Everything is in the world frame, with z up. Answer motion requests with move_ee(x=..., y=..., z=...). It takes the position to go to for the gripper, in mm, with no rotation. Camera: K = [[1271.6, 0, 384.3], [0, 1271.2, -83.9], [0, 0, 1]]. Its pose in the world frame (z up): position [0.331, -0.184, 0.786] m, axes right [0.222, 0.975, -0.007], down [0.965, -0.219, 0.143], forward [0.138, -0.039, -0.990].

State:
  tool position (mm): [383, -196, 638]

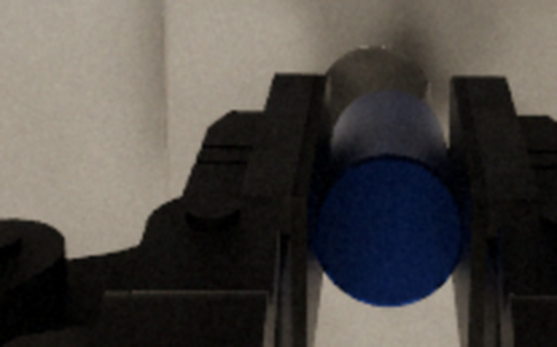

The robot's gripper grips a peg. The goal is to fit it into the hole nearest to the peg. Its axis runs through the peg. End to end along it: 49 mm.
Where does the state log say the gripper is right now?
[383, -196, 638]
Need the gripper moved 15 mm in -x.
move_ee(x=368, y=-196, z=638)
